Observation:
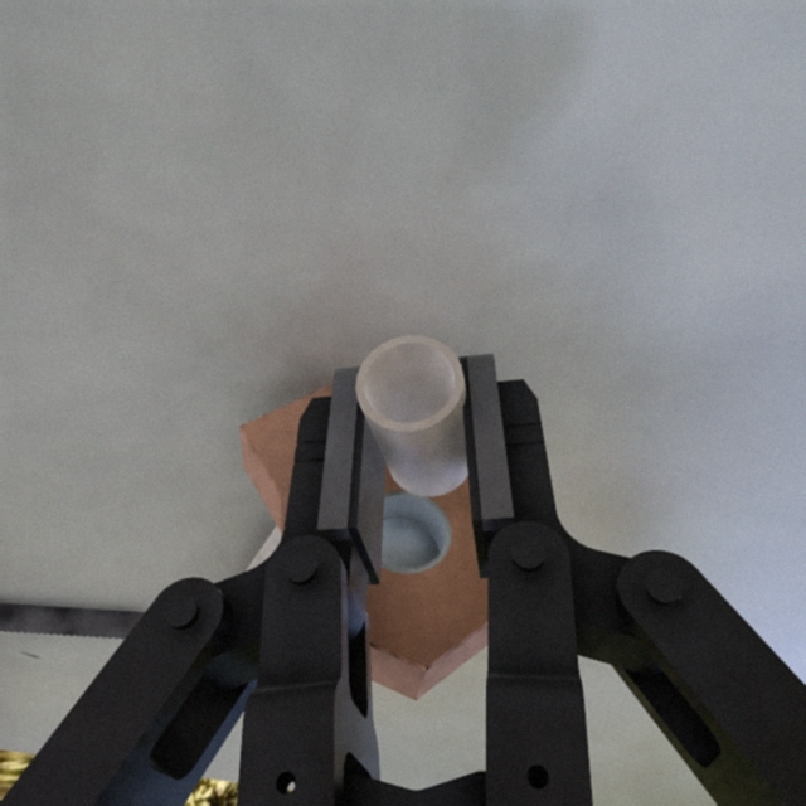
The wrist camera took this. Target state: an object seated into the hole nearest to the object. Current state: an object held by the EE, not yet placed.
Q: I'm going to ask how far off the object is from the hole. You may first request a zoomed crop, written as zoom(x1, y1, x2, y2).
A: zoom(230, 270, 650, 690)
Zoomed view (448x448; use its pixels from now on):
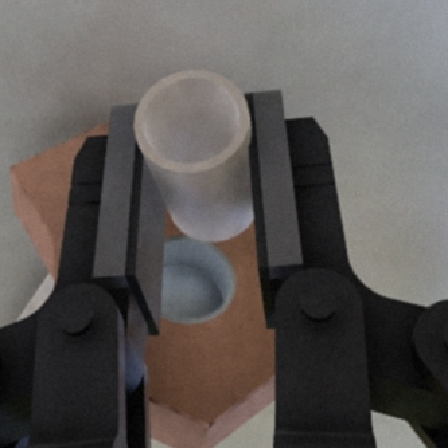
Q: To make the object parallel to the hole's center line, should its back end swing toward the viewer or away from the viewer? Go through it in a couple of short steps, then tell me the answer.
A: Leading end at (213, 197)
30 mm back along its center line: (194, 130)
If it were straight, that would be at (237, 93)
The difference has a component of 37.2 px toward the viewer
At about 4.1 px/mm, that's 37.2 / 4.1 = 9.1 mm
Its back end leans asin(9.1 / 30) = 18° that way, so its leading end points away from the viewer
Final answer: Away
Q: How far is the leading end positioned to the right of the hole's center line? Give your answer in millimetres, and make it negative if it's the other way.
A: 2.0
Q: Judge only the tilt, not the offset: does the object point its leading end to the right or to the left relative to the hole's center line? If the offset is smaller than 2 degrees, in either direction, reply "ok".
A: Right
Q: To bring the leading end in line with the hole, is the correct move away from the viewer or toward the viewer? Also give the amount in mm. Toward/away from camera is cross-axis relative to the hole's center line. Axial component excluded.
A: 4.0 mm toward
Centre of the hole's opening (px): (186, 277)
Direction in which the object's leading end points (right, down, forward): [0.14, 0.45, 0.88]
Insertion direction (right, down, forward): [-0.11, 0.66, 0.74]
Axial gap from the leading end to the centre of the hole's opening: 25.7 mm
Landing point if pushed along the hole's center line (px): (197, 265)
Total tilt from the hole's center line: 21 degrees
